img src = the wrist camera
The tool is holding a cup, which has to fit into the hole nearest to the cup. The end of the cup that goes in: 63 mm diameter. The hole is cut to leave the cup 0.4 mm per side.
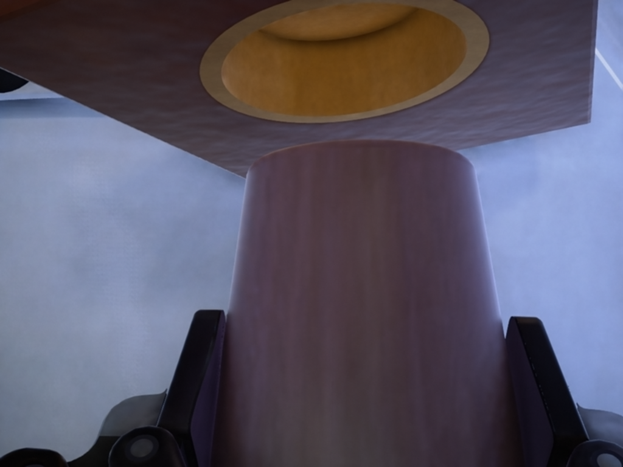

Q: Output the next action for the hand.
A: Swing the cup's back end 6 deg to the right and 2 deg nearer to the camera, pivoting on its leading end. Shift the cup 1.3 mm to the left. Then guide it straight in.
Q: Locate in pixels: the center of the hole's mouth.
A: [343, 70]
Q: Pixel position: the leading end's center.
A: [359, 168]
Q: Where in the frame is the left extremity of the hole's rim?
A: [224, 86]
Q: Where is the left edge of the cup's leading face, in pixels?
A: [250, 170]
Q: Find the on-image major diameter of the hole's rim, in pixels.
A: 247
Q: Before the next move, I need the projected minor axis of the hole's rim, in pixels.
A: 109
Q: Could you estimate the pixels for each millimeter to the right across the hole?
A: 3.8
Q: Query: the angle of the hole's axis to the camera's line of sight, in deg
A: 65
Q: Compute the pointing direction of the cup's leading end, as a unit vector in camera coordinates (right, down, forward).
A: [0.00, -0.99, 0.14]
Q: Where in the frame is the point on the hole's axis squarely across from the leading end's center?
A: [354, 168]
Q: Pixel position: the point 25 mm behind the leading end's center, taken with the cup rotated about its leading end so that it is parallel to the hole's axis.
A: [370, 265]
